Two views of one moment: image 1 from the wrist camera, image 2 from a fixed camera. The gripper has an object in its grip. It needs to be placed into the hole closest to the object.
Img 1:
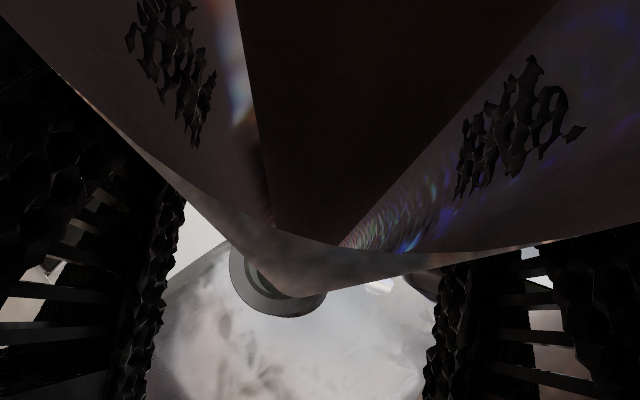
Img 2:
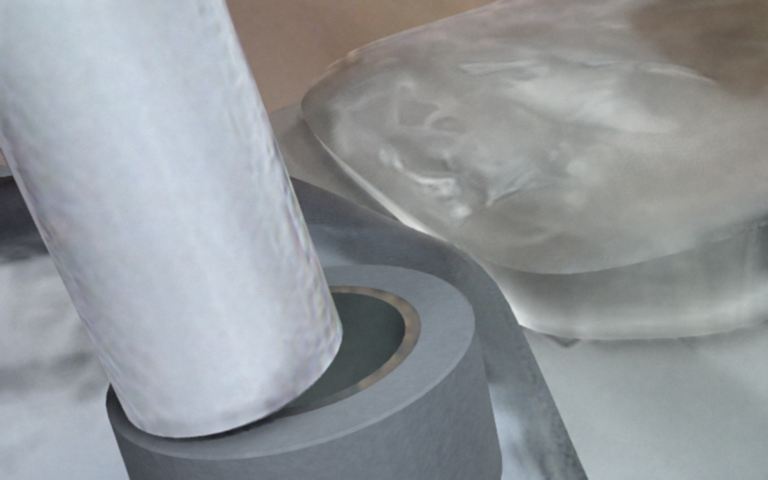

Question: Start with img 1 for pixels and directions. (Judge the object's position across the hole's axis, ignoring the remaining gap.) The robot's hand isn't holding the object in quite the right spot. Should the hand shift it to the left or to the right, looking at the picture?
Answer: It should shift it to the left.
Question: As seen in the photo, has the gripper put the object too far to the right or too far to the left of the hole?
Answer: It has put it too far to the right.
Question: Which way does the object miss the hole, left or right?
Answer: right
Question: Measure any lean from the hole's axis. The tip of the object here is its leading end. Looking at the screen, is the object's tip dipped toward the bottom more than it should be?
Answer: No
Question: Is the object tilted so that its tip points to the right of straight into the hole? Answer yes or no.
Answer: no
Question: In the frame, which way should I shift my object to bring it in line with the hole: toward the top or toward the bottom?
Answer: top
